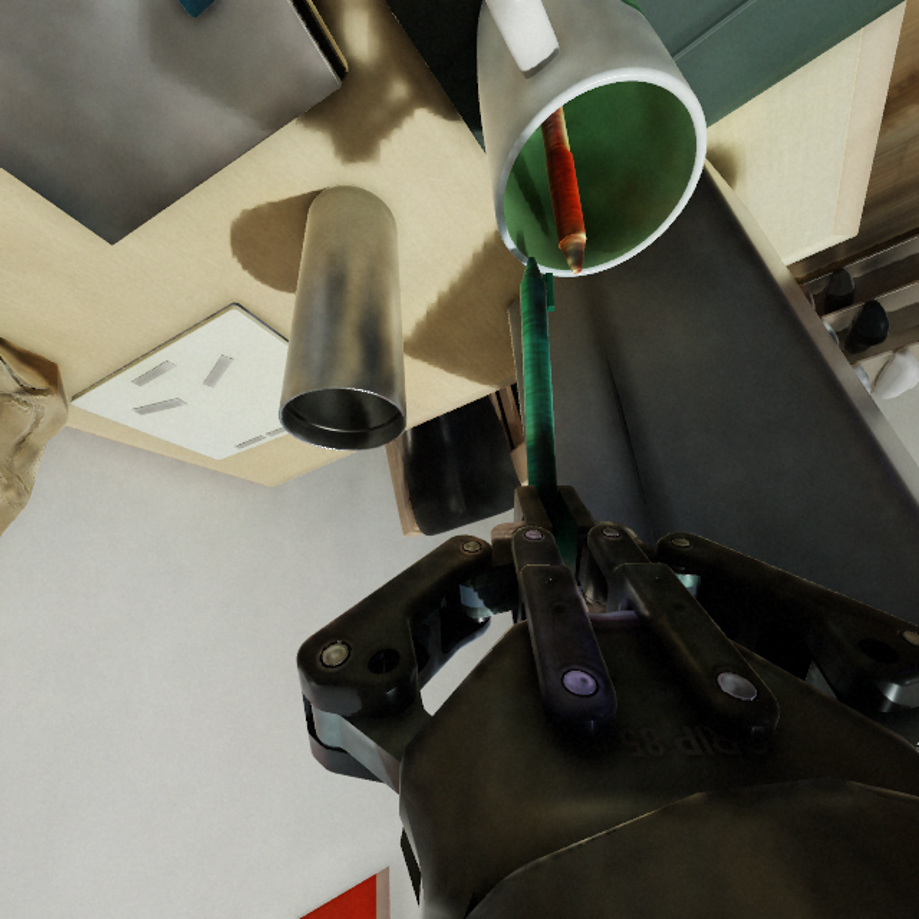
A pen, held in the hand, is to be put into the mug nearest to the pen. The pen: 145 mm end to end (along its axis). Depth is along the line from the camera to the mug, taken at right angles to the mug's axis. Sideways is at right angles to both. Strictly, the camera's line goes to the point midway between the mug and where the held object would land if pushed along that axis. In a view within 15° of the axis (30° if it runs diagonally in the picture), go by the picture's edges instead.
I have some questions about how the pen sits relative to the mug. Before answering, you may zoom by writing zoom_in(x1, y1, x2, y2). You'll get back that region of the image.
zoom_in(380, 0, 850, 470)
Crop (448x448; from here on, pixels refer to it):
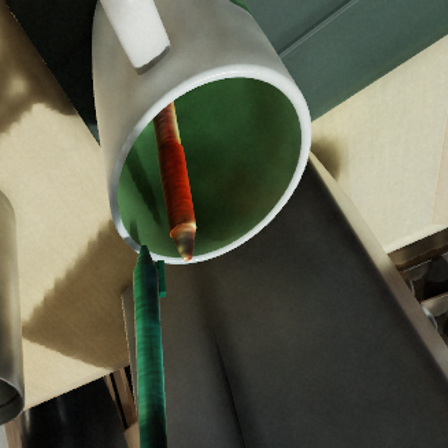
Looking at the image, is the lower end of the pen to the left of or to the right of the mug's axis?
Left
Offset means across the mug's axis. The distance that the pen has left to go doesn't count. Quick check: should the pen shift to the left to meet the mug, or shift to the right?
It should shift to the right.
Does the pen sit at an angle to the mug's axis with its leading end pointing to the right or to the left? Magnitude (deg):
Right, 8.5°
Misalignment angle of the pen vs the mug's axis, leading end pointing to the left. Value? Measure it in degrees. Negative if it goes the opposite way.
-8.5
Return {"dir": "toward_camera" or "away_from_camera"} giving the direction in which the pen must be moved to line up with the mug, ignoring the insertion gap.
{"dir": "toward_camera"}
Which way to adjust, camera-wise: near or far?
Near.
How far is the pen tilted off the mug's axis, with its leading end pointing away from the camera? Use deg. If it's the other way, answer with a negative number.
-8.3
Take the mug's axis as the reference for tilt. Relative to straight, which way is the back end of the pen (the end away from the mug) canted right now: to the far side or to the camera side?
Far side
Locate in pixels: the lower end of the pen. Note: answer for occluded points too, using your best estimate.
[144, 247]
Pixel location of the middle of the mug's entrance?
[205, 186]
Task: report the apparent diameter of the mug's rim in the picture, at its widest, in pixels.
213 px
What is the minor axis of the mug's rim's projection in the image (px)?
150 px
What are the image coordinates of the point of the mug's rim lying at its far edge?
[217, 253]
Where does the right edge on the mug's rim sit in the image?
[304, 142]
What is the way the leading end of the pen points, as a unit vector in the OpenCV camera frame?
[0.00, -0.97, 0.25]
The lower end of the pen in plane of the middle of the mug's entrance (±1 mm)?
No
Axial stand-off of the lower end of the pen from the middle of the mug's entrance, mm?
5.8 mm
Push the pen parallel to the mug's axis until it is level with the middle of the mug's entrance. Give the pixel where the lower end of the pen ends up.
[142, 238]
